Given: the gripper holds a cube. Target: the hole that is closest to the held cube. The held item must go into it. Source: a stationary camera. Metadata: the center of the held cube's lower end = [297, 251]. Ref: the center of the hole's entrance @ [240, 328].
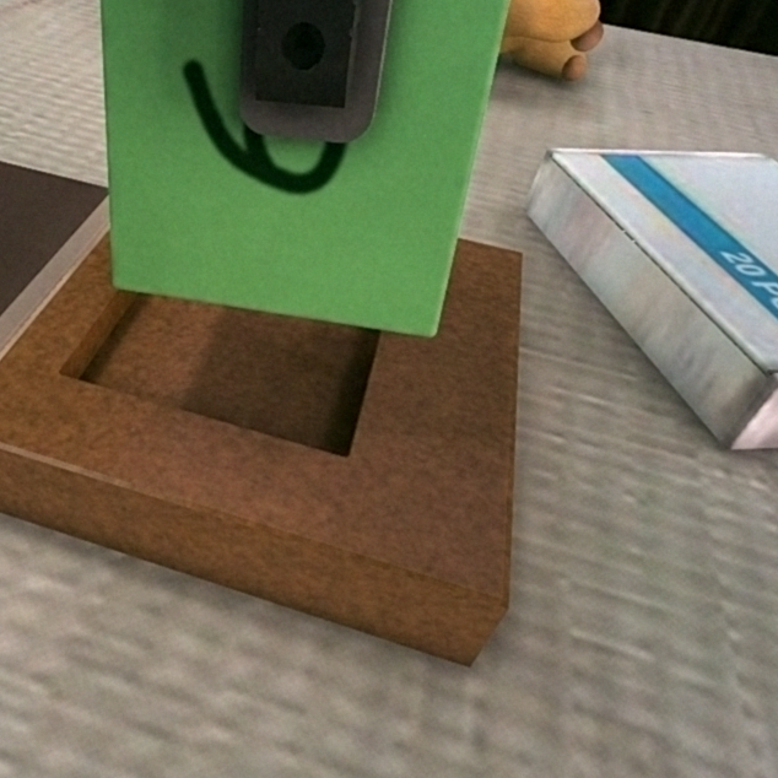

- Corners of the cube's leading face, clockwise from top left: [203, 190], [450, 220], [434, 340], [111, 289]
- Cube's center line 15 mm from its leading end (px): [303, 187]
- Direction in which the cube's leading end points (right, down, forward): [-0.02, 0.82, 0.57]
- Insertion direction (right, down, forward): [-0.08, 0.72, 0.69]
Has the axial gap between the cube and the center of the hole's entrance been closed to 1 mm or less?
No
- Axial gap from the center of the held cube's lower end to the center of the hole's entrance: 26 mm
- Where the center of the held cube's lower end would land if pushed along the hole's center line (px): [279, 339]
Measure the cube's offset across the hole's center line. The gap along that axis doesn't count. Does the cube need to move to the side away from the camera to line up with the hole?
Yes
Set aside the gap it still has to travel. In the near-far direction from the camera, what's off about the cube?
It's too near the camera.
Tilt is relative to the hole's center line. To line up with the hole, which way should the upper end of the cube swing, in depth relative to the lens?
Toward the lens
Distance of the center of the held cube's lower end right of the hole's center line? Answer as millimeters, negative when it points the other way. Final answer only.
10
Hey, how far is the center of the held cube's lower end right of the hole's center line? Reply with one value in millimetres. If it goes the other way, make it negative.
10
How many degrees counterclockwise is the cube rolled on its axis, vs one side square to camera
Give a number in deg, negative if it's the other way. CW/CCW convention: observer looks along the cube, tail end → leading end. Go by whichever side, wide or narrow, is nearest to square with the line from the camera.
-9
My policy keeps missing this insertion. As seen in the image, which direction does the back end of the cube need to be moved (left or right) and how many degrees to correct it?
Right, 5 degrees
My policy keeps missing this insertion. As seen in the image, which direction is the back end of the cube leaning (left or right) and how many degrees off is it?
Left, 5 degrees
